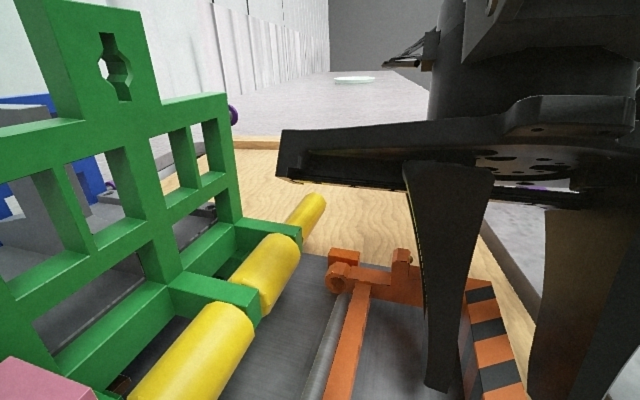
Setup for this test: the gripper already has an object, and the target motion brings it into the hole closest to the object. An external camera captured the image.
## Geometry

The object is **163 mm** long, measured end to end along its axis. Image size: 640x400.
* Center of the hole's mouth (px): (337, 283)
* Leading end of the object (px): (345, 293)
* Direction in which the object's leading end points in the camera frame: [0.25, -0.24, 0.94]
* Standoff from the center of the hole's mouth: 3.2 mm
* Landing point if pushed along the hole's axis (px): (346, 289)
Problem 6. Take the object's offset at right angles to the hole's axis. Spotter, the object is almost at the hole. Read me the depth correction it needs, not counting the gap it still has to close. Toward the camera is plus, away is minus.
+1.1 mm
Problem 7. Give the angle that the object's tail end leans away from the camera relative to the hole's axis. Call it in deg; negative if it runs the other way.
-12
